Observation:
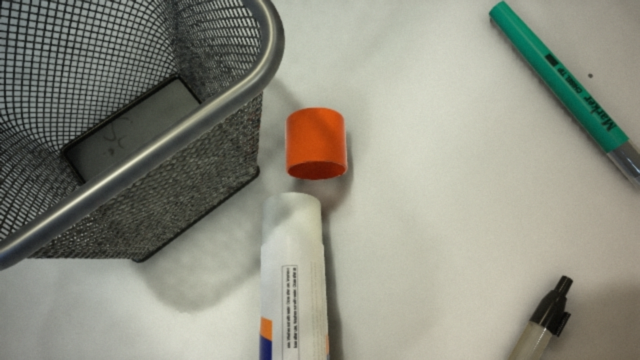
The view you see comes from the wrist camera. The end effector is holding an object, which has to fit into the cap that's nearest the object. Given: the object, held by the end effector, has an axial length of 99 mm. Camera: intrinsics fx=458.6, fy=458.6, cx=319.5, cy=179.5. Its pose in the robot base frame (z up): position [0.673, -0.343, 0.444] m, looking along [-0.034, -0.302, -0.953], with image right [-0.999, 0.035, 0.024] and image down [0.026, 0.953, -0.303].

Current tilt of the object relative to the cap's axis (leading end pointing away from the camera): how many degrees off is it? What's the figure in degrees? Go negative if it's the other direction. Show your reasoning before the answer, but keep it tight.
If it were straight, the object would be seen about 76° from end-on
It's seen about 64° from end-on
Its rear end leans 76 - 64 = 12° toward the camera, so its leading end points away from the camera
Answer: +12

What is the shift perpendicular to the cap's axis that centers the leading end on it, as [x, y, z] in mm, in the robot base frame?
[-11.3, 0.0, -1.1]

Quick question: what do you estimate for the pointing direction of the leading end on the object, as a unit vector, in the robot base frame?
[0.00, -0.98, -0.21]

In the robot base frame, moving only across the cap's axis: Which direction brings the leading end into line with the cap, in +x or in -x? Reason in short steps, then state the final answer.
Move right ≈ 11.3 mm, along [-1.00, 0.00, 0.00]
Move away from the camera ≈ 1.1 mm, along [0.00, 0.00, -1.00]
x: 11.3 × -1.0 + 1.1 × 0.0 = -11.3 mm
Answer: -x

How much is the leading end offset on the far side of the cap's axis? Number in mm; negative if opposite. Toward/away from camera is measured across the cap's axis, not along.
-1.1

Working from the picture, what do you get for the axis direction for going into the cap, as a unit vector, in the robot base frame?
[0.00, -1.00, 0.00]

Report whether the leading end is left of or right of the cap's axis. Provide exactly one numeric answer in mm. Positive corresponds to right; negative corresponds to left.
-11.3

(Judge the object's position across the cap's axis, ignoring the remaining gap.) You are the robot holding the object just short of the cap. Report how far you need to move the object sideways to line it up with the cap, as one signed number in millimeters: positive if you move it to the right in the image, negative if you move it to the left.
+11.3 mm
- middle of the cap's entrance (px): [316, 170]
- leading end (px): [291, 205]
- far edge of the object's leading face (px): [292, 218]
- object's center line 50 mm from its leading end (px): [293, 324]
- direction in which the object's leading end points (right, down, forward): [-0.04, -0.87, 0.49]
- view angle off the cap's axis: 72°
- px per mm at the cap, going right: 2.2
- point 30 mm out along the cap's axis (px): [318, 237]
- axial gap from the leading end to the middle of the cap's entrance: 16.0 mm
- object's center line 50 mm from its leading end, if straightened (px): [293, 327]
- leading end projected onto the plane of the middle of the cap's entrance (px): [291, 170]
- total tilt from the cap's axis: 12°
